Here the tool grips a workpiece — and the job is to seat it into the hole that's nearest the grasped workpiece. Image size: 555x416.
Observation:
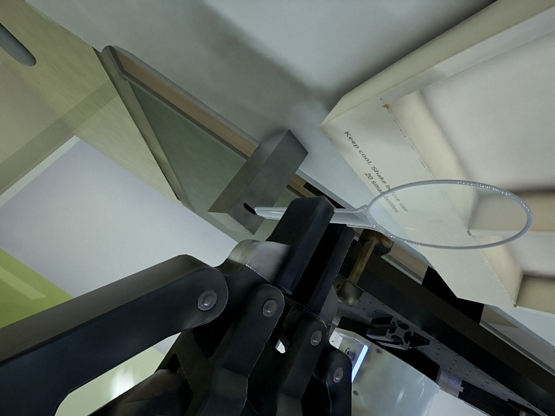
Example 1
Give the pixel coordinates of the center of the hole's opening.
(249, 209)

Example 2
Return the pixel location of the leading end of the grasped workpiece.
(257, 213)

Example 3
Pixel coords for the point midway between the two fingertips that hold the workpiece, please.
(324, 212)

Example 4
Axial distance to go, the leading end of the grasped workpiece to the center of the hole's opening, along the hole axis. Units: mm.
17.4 mm

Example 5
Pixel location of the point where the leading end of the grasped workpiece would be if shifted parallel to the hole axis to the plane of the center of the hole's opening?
(245, 212)

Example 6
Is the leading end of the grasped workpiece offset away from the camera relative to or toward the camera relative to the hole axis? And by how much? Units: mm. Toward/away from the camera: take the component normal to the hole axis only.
toward, 3.0 mm

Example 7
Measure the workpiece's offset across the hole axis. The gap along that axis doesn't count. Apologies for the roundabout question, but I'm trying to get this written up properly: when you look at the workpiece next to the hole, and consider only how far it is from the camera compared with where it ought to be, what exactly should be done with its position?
Move it farther from the camera

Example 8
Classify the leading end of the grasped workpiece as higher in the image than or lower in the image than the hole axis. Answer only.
lower

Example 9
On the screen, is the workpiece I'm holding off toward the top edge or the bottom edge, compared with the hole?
bottom

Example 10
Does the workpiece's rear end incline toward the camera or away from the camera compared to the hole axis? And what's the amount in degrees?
away, 1°
